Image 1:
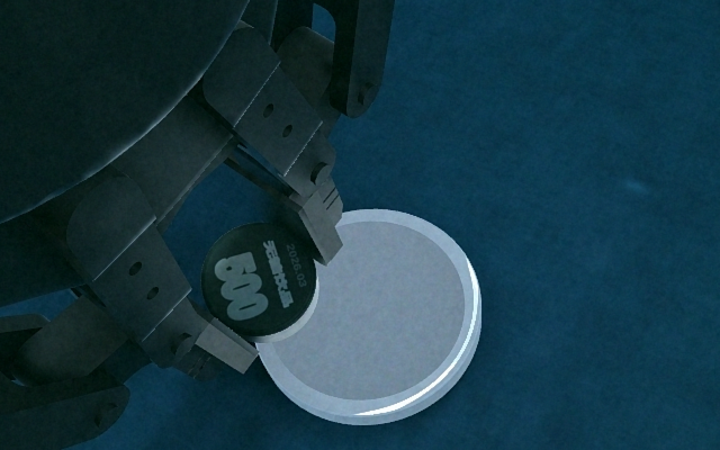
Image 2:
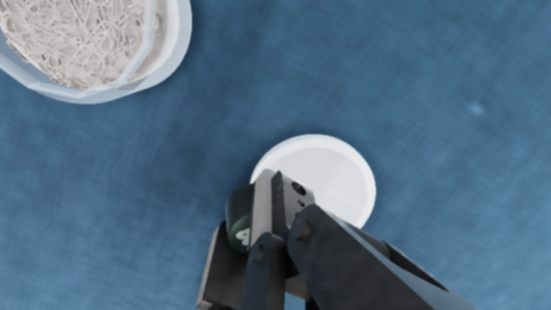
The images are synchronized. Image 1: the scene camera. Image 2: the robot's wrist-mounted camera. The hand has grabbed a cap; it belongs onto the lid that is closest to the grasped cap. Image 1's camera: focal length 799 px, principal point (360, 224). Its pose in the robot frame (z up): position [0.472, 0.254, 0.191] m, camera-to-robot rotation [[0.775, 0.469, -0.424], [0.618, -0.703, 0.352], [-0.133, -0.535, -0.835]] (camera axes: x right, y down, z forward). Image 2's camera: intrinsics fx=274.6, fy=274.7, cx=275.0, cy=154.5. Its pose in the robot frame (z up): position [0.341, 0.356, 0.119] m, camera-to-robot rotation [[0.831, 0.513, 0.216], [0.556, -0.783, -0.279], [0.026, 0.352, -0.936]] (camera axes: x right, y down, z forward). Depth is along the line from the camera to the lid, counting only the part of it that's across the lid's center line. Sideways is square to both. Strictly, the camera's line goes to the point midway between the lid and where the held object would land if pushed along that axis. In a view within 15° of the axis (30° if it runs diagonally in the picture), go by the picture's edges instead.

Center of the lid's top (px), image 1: (364, 304)
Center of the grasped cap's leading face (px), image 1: (264, 288)
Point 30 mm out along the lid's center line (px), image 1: (347, 244)
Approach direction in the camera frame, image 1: [0.13, 0.53, 0.83]
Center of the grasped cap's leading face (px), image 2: (257, 205)
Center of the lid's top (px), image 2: (312, 199)
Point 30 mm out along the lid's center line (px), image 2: (324, 240)
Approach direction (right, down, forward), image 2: [-0.03, -0.35, 0.94]
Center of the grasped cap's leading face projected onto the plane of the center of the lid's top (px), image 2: (258, 198)
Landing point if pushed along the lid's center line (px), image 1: (270, 299)
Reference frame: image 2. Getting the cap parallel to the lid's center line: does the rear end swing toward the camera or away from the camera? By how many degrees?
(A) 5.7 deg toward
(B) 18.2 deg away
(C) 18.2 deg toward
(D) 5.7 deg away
C
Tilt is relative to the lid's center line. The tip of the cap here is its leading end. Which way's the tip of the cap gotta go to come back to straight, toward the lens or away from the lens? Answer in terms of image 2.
Away
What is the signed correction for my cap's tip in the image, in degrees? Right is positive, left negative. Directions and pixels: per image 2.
7.3°
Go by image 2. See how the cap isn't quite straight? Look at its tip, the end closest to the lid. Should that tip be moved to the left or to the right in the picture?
Right
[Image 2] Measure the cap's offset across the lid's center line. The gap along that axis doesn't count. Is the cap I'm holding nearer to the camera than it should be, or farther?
It's nearer than it should be.
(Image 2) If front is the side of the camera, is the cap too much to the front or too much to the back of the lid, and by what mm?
Too much to the front, 3.9 mm.
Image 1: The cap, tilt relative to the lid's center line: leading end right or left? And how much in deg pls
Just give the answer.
Left, 1.2 deg
